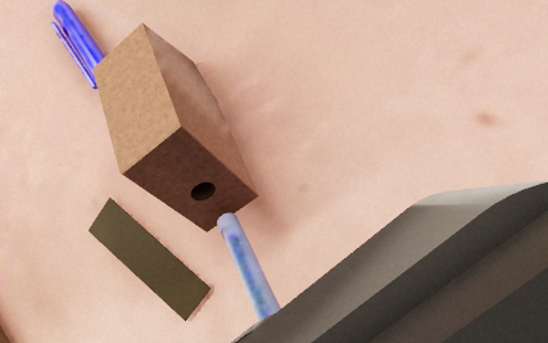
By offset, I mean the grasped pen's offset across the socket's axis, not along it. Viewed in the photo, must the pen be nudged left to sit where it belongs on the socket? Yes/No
Yes

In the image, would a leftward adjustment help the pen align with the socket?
Yes

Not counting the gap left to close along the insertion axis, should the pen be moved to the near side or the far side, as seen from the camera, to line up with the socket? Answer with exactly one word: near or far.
near

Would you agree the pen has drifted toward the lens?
No

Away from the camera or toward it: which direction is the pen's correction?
Toward the camera.

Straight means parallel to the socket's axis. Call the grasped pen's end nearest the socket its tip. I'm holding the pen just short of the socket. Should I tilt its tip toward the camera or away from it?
Toward the camera.

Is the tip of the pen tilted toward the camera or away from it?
away

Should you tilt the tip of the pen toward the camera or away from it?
toward
